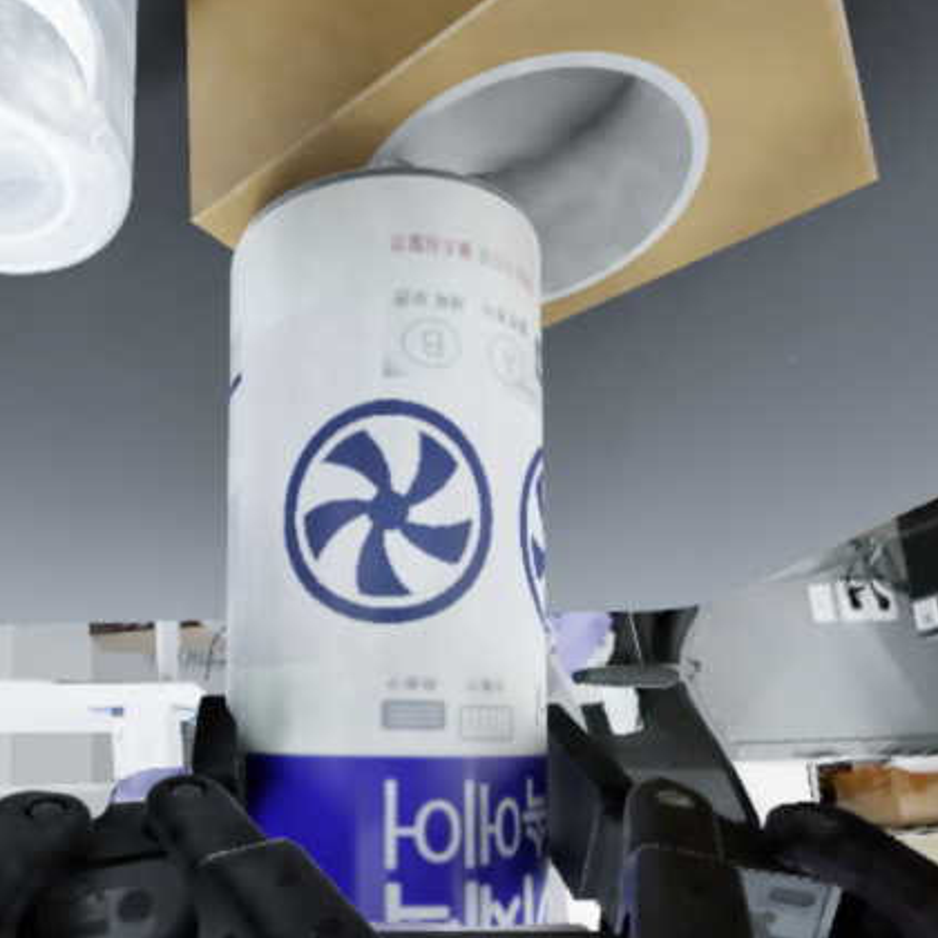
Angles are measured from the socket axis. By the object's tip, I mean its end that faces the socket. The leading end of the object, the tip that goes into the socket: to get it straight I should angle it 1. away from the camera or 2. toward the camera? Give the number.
1

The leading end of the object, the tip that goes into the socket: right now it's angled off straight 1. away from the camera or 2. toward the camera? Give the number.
2

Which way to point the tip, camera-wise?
Away from the camera.

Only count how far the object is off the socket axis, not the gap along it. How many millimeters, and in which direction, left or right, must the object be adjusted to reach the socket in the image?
27.4 mm, right

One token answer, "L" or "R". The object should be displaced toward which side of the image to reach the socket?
R

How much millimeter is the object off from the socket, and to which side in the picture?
27.4 mm to the left

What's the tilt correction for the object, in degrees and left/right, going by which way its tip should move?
4° left

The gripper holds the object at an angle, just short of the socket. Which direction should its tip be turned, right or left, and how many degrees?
Left, 4 degrees
